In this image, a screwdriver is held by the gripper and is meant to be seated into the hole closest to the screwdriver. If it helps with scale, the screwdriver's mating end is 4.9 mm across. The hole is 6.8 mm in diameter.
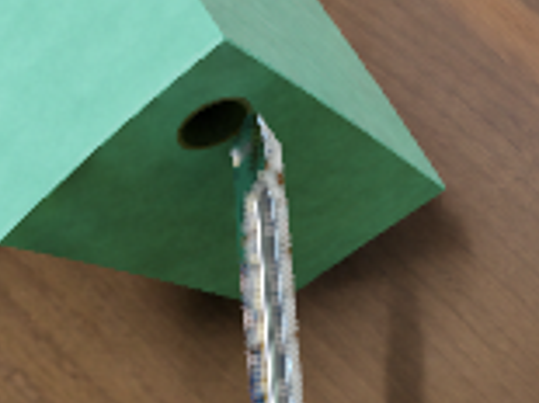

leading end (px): (253, 114)
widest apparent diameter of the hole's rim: 71 px
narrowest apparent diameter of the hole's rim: 37 px
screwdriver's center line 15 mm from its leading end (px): (265, 254)
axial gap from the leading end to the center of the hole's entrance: 0.6 mm
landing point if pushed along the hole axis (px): (251, 109)
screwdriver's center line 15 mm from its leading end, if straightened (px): (324, 228)
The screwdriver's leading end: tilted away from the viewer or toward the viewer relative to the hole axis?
toward
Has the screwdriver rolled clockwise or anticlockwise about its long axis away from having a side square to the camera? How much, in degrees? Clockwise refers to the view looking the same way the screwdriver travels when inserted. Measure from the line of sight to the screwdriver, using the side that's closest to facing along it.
Can't tell exactly from this view: somewhere between 17 deg anticlockwise and 48 deg anticlockwise. A closer look or another angle would help.
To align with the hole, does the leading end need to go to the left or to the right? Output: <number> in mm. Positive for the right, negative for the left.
-3.7
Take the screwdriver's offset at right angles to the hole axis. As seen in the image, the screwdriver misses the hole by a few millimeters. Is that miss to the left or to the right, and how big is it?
To the right, 3.7 mm
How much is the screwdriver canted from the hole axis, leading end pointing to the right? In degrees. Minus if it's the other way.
23
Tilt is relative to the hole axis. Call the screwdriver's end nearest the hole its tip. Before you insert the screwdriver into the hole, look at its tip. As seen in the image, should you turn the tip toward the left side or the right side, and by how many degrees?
The left side, 23 degrees
